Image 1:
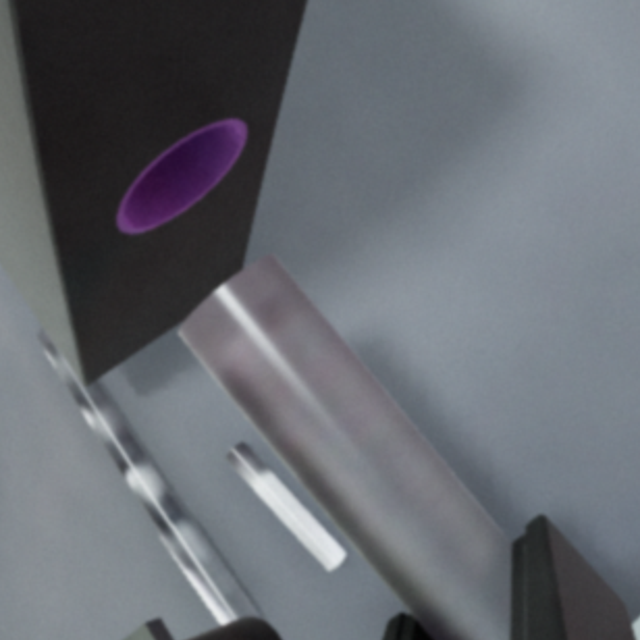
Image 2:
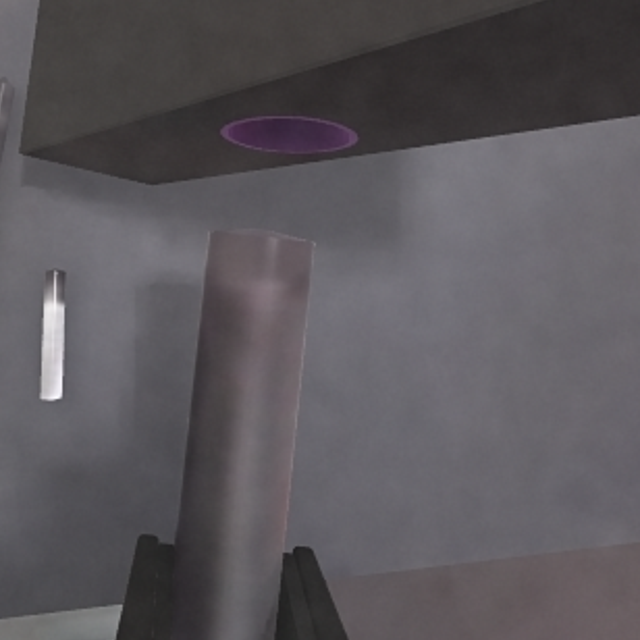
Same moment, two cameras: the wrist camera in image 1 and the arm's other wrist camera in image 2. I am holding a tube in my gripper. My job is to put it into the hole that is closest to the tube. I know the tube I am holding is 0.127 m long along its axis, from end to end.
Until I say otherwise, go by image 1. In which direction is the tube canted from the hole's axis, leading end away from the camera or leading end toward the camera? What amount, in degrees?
Toward, 6°
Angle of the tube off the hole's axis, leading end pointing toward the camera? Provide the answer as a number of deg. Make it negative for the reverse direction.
6
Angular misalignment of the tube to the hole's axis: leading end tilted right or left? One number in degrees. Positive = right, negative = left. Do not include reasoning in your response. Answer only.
-1
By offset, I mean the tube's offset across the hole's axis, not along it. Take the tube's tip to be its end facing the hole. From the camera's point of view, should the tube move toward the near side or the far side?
Toward the far side.
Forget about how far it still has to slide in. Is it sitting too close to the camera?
Yes
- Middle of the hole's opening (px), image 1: [182, 177]
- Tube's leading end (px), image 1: [220, 288]
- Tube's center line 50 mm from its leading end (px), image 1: [413, 523]
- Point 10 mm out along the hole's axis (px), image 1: [216, 220]
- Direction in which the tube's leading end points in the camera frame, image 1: [-0.63, -0.77, -0.02]
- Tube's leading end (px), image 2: [262, 229]
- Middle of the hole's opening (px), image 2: [288, 136]
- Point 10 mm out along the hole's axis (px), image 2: [285, 183]
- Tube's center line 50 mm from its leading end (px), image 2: [234, 487]
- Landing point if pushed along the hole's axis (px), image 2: [268, 128]
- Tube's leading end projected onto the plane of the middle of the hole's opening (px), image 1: [150, 196]
